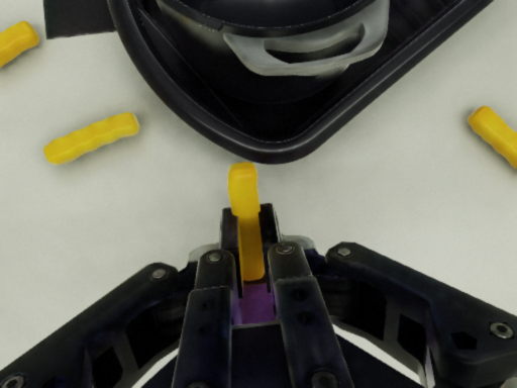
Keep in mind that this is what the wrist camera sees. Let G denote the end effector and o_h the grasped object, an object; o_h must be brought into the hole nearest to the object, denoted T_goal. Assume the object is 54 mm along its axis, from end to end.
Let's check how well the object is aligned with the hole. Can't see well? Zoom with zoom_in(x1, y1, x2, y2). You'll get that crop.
zoom_in(180, 170, 320, 310)
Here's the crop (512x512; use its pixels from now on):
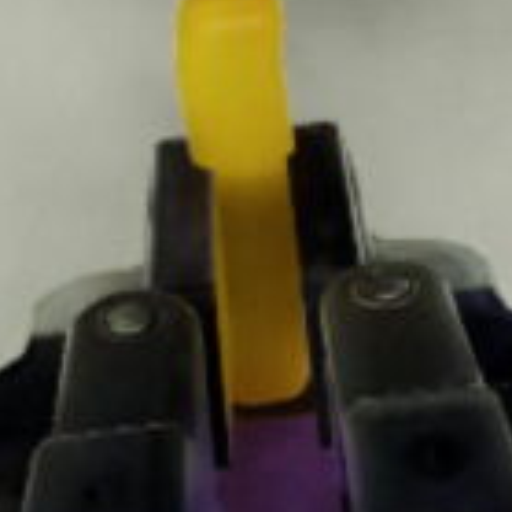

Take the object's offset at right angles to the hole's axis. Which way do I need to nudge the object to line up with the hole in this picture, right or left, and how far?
Right, 1.6 mm

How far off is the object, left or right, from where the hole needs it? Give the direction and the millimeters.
1.6 mm left

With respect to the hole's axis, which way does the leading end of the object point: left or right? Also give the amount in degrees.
0°

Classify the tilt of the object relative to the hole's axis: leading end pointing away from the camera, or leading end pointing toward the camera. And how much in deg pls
0°

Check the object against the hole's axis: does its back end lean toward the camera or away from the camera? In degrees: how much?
0°

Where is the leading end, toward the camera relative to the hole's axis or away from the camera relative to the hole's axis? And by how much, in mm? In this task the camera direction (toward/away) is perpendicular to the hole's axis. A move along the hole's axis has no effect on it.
4.4 mm toward

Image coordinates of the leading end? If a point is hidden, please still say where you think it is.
(264, 386)

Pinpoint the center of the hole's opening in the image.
(276, 382)

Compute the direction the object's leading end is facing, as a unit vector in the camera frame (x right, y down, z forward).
[0.07, 0.91, 0.42]

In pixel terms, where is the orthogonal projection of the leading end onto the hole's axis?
(275, 364)

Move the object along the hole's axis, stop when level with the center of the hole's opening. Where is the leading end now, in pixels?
(265, 404)

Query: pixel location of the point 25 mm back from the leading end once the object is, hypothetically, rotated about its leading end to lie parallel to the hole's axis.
(248, 212)
